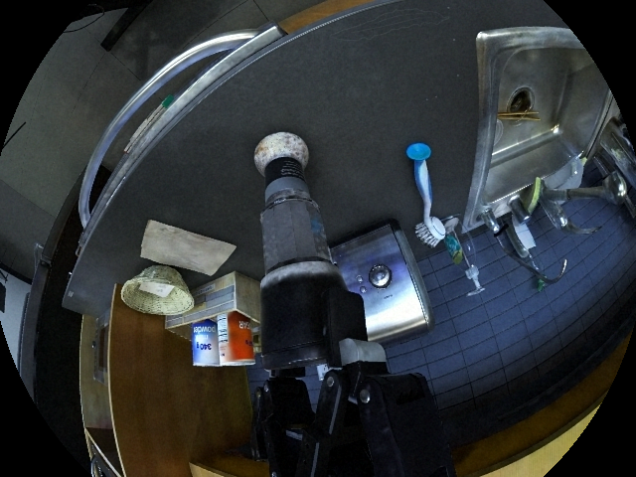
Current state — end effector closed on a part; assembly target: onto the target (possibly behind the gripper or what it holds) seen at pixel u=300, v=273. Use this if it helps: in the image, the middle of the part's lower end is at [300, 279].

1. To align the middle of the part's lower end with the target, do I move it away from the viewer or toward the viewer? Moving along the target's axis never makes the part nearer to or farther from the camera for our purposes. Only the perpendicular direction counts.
away

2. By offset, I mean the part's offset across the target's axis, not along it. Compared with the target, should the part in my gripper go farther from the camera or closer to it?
It should go farther from the camera.

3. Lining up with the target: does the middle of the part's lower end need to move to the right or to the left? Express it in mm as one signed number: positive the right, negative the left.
0.2

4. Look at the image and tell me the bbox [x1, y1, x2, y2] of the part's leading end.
[260, 260, 340, 294]

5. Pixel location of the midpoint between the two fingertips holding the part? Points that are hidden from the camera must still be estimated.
[311, 306]

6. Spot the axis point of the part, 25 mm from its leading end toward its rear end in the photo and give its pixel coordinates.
[307, 318]

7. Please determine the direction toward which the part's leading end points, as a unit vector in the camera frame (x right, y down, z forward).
[-0.20, -0.83, 0.53]

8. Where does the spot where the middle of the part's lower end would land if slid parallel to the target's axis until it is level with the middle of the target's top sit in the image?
[297, 262]

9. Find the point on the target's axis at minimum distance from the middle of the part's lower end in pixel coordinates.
[302, 288]

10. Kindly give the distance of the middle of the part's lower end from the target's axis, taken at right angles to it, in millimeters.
16.8

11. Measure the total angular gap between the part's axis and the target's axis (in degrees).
1
